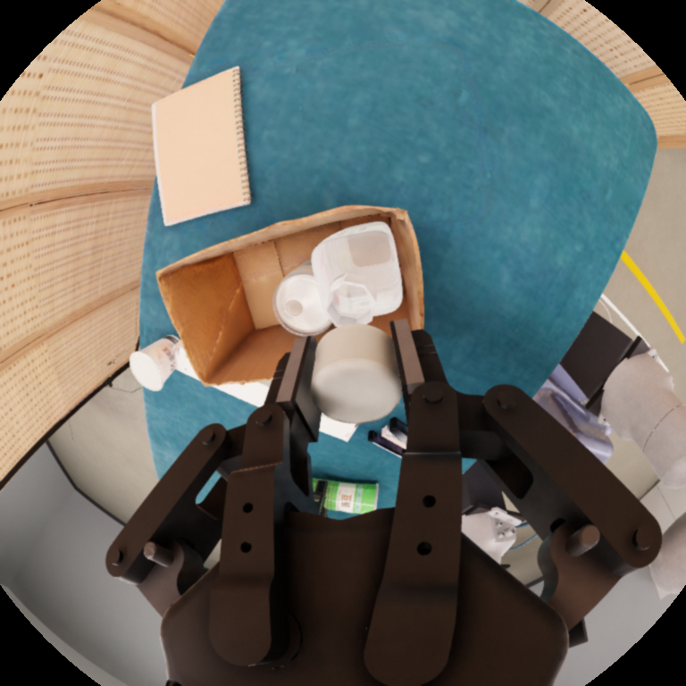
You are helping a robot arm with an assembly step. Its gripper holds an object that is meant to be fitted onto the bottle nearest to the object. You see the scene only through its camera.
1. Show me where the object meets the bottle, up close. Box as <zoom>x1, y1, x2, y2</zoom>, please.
<zoom>240, 240, 450, 450</zoom>
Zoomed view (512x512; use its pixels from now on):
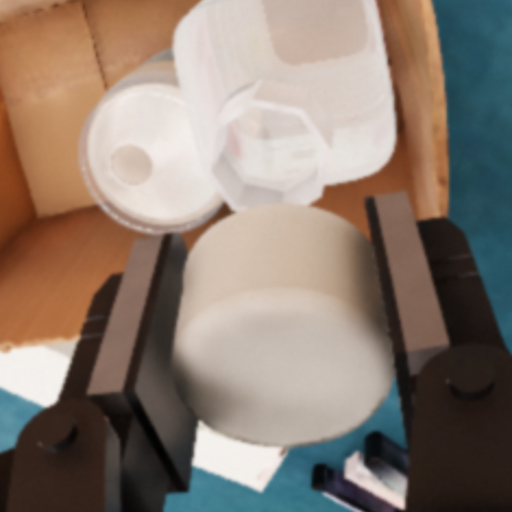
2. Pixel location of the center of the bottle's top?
x=266, y=162
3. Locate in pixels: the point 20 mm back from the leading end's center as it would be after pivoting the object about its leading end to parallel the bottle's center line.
x=269, y=359
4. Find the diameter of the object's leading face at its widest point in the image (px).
201 px
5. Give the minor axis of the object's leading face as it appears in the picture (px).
155 px
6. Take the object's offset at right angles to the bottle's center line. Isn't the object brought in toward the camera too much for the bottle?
No
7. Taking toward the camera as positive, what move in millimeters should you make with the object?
6.3 mm
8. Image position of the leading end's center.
x=283, y=286
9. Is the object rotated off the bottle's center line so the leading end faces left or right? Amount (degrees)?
Left, 7°
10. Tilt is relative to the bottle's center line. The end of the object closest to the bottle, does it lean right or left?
It leans left.
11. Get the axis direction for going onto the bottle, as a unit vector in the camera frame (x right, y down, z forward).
[0.14, -0.45, 0.88]
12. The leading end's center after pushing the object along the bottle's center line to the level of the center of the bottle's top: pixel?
x=300, y=200
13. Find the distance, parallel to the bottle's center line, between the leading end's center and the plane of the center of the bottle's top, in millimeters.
35.2 mm
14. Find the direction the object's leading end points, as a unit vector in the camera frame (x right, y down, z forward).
[0.04, -0.60, 0.80]
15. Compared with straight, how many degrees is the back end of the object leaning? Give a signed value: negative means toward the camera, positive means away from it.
+8°
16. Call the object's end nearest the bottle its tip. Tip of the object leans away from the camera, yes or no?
No
